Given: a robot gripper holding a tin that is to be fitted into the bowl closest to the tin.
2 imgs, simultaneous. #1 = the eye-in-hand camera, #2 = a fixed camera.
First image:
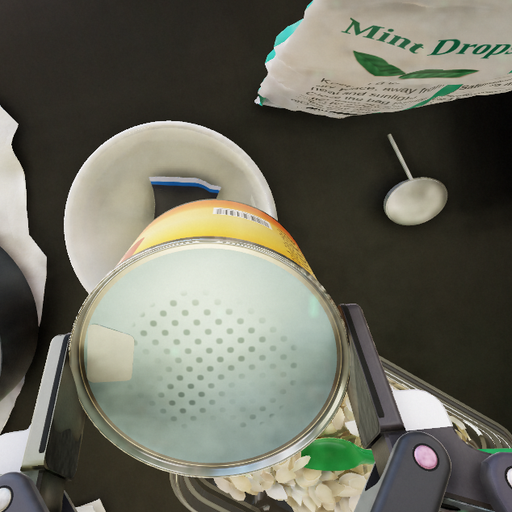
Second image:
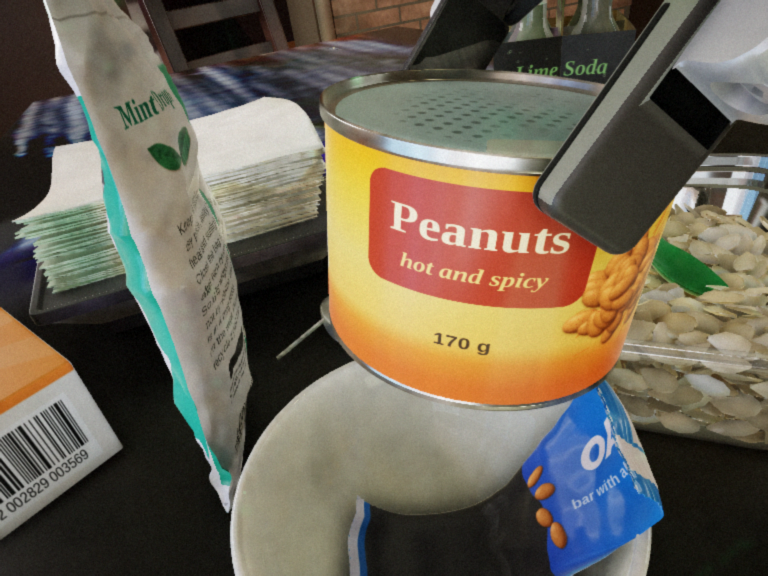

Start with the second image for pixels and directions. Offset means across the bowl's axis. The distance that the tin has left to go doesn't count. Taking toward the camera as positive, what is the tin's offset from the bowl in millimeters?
-30 mm

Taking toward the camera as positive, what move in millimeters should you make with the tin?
30 mm

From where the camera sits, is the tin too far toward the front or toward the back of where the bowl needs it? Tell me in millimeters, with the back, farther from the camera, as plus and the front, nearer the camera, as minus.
+30 mm

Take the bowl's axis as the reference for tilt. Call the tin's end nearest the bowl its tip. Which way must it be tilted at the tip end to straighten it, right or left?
right

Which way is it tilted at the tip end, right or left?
left

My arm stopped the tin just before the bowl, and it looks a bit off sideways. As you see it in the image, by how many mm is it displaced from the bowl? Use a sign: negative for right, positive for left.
-16 mm

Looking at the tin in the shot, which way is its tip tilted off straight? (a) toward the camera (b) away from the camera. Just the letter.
a
